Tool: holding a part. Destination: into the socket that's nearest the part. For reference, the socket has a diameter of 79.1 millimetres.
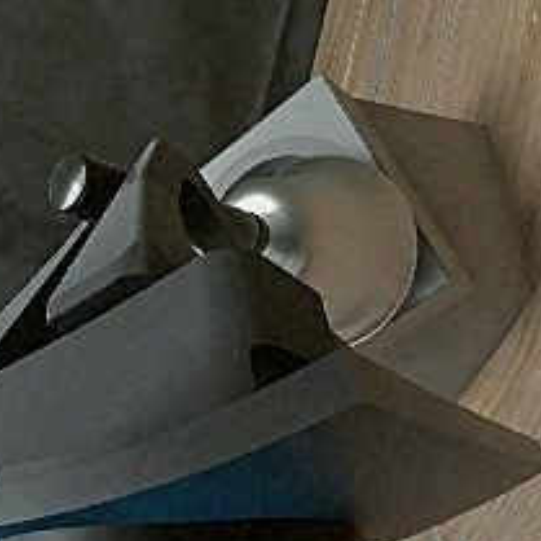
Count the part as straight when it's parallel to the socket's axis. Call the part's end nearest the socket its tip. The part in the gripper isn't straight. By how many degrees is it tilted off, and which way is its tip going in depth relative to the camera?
5°, tip away from the camera
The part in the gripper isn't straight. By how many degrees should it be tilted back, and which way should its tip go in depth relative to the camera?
5°, tip toward the camera
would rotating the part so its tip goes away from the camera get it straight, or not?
no
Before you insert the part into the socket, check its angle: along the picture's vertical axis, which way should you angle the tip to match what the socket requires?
Down
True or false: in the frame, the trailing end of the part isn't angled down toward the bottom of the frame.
False
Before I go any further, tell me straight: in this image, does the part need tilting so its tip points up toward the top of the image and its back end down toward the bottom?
No
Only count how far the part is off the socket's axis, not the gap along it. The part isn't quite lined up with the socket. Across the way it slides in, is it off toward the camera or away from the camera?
toward
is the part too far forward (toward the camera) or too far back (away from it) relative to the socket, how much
too far forward, 24.3 mm
